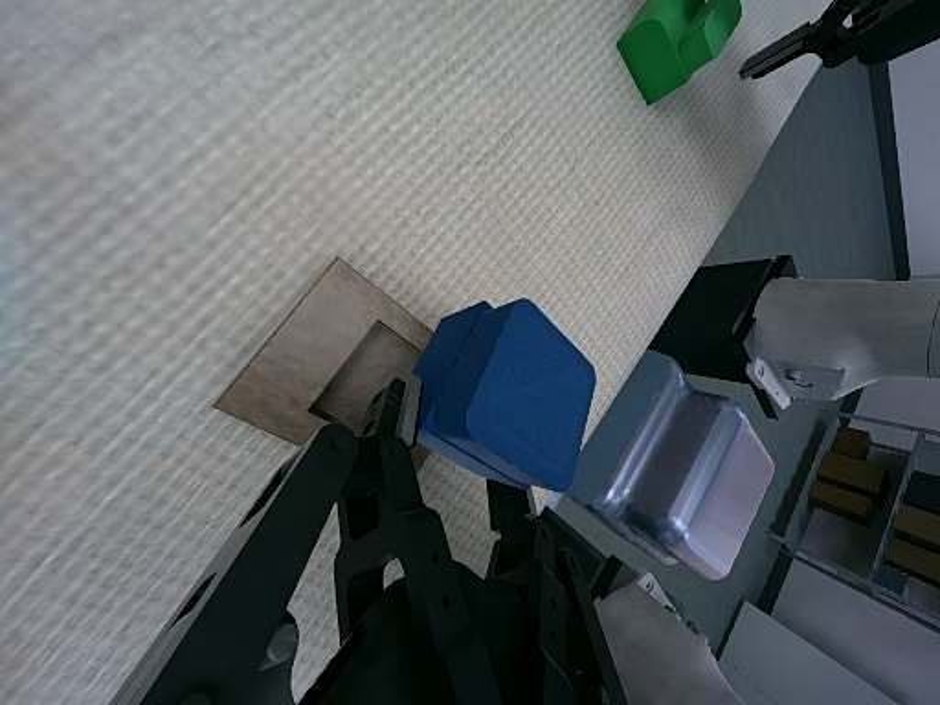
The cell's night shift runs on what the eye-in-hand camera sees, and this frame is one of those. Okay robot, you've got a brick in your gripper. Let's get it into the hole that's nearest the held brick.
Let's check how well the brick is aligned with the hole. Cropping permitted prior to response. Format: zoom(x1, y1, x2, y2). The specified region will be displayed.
zoom(220, 190, 640, 610)
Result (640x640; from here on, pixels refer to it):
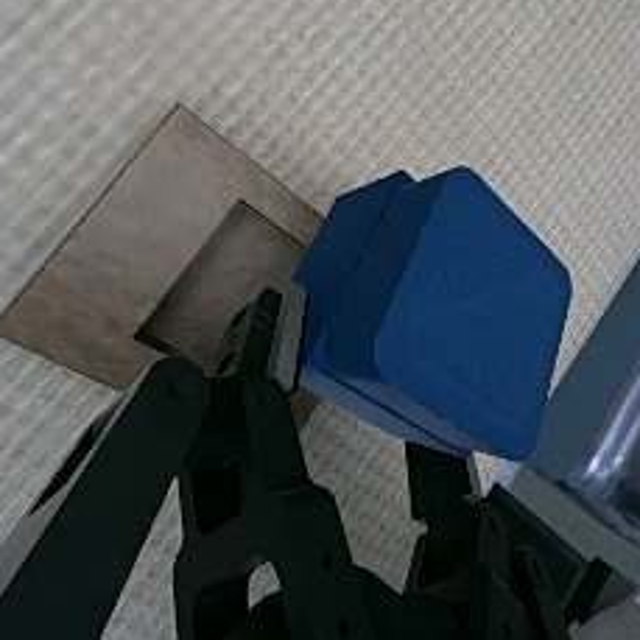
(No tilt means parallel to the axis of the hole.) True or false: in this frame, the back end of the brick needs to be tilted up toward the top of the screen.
False
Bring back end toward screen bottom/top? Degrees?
Toward screen bottom, 14°
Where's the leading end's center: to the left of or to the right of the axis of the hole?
Right
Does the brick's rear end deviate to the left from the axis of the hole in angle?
No
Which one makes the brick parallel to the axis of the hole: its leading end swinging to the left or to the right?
Right
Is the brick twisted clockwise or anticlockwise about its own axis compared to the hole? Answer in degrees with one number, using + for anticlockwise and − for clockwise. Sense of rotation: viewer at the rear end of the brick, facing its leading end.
0
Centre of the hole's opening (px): (257, 309)
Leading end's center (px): (365, 316)
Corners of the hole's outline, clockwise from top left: (239, 197), (359, 286), (274, 411), (131, 337)
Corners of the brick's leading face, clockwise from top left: (337, 195), (448, 287), (392, 436), (247, 356)
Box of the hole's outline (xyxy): [131, 197, 359, 411]
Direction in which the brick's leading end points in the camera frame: [-0.60, 0.13, 0.79]
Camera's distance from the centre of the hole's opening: 19.1 cm
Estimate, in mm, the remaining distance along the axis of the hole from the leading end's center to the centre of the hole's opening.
Hard to tell at this size: probably 26 to 46 mm. A closer look would help.
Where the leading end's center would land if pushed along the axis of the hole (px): (330, 295)
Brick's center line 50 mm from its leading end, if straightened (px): (443, 364)
